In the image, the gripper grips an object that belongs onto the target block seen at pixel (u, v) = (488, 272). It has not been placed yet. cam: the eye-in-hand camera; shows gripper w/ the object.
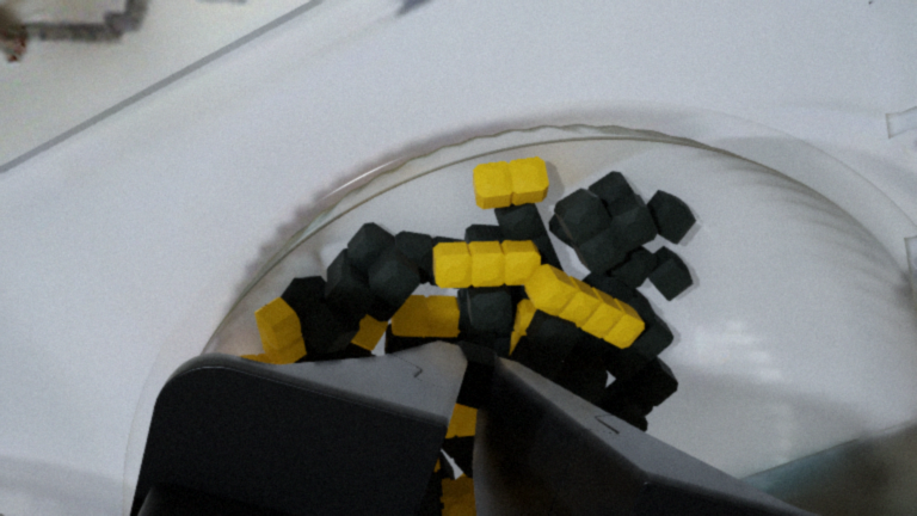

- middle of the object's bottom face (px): (470, 365)
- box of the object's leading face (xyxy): [439, 337, 501, 393]
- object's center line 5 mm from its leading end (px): (470, 379)
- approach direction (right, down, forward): [-0.11, -0.45, 0.89]
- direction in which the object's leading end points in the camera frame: [0.02, -0.37, 0.93]
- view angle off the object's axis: 28°
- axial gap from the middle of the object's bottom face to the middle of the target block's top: 34.6 mm
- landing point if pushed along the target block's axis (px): (449, 273)
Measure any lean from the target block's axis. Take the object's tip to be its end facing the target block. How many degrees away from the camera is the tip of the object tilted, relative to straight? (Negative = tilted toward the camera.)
7°
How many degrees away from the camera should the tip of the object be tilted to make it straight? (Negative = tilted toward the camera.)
-7°
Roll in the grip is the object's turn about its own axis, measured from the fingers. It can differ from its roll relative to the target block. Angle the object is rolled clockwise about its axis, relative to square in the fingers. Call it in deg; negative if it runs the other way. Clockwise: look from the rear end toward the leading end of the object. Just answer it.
+1
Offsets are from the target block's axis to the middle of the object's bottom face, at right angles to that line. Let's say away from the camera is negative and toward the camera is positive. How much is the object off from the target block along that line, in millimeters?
+2.1 mm
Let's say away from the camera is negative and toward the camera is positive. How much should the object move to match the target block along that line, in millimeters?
-2.1 mm
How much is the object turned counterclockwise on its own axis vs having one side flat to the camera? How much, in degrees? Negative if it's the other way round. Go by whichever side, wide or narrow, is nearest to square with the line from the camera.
-17
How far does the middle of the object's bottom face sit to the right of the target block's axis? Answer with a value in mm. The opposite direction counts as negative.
-7.7
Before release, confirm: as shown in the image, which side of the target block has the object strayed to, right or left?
Left
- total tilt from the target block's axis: 9°
